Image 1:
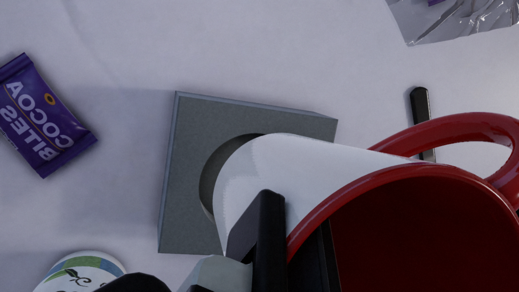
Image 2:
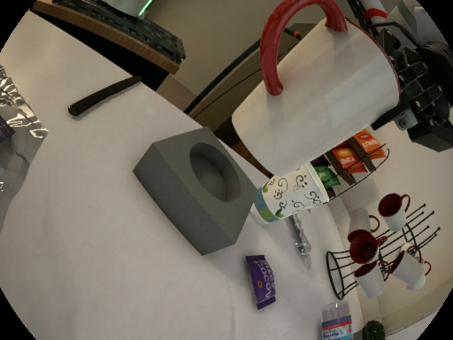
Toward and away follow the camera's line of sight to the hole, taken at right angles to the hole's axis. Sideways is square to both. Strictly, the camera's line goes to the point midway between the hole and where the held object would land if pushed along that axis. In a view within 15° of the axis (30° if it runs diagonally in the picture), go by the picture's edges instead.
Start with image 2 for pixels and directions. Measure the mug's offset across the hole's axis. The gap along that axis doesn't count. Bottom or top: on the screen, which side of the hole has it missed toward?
bottom
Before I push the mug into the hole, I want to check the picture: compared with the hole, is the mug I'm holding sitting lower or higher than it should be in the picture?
lower
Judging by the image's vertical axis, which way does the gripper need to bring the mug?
Up
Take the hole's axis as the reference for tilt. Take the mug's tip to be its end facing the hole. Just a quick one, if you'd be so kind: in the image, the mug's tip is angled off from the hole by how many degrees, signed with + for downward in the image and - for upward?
+2.1°
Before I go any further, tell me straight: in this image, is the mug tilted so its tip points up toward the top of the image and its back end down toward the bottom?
No
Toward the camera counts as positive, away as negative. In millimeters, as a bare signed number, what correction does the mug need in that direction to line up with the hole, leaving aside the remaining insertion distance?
-11.6
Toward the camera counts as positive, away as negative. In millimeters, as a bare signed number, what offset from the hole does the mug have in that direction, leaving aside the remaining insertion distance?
11.6
